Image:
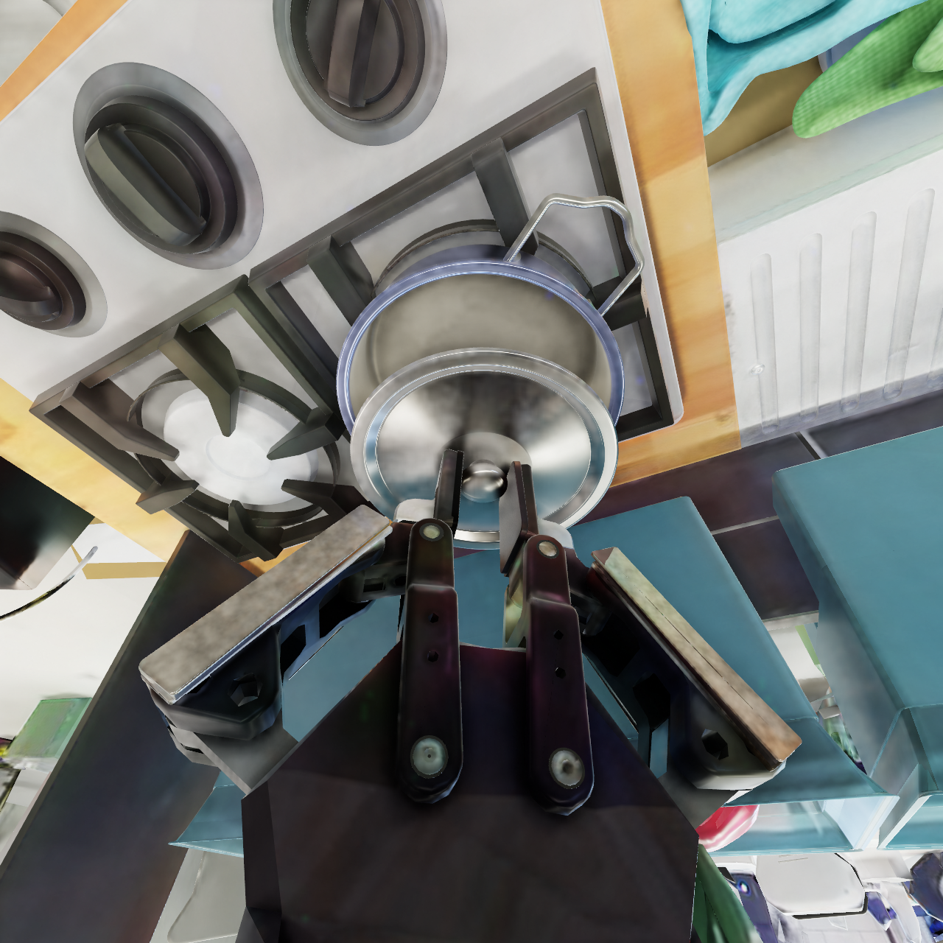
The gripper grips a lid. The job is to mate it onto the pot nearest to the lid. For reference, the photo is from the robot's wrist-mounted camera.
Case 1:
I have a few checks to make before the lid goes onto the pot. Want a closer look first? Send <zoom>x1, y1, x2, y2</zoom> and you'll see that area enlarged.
<zoom>280, 170, 780, 670</zoom>
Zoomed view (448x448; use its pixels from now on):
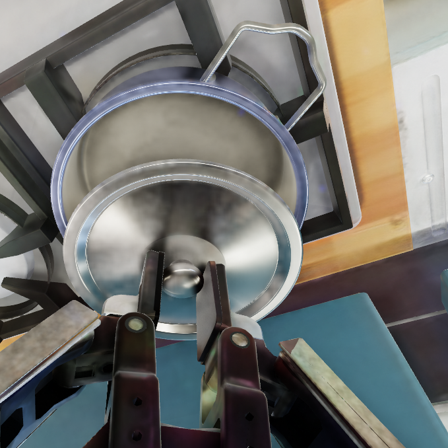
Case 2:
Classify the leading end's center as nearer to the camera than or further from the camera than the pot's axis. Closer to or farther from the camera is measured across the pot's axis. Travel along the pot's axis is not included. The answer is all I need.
further
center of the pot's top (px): (178, 215)
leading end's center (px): (181, 262)
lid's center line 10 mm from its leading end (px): (181, 278)
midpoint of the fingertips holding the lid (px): (181, 272)
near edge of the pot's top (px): (181, 81)
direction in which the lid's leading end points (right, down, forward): [0.03, -0.69, 0.73]
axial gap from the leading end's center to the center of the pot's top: 1 mm
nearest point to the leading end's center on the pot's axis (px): (178, 216)
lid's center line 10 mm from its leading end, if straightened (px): (181, 278)
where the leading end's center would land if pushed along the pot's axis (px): (182, 261)
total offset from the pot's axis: 24 mm
